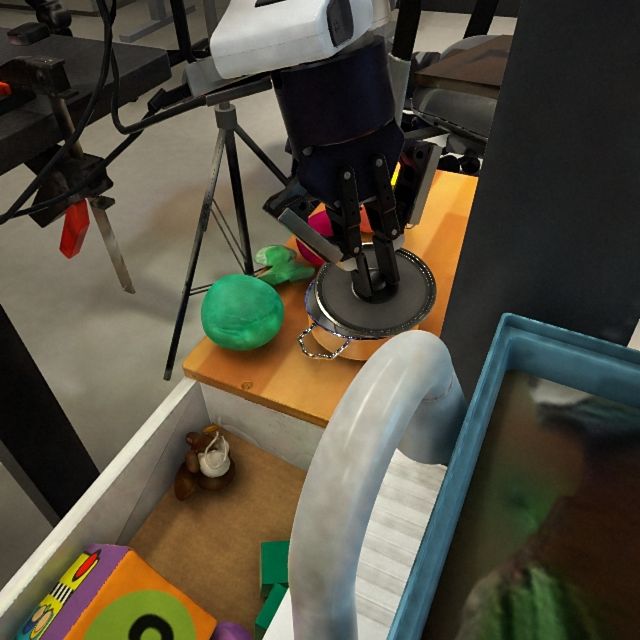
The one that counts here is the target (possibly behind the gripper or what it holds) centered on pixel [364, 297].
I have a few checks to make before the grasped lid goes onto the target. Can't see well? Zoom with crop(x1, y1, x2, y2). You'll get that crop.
crop(240, 90, 500, 350)
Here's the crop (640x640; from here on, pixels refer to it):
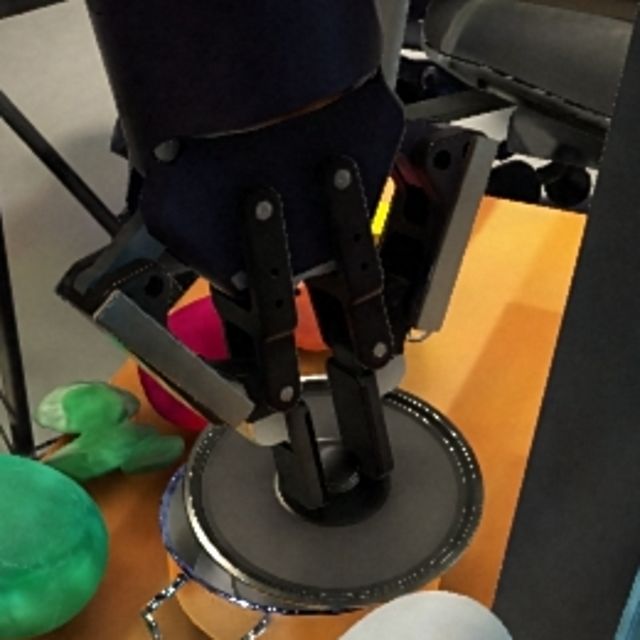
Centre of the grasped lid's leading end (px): [332, 488]
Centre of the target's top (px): [305, 511]
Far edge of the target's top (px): [309, 421]
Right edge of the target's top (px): [454, 516]
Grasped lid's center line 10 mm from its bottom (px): [333, 468]
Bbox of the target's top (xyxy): [159, 422, 453, 615]
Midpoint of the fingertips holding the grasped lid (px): [335, 479]
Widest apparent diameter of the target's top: 295 px
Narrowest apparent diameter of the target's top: 192 px
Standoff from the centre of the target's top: 11.5 mm
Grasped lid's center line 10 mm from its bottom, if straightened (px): [333, 464]
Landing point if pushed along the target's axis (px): [330, 514]
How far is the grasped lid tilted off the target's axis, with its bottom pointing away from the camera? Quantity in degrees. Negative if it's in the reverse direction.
+11
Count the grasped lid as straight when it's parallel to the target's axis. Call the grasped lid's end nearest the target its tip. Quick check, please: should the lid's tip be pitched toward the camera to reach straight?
Yes
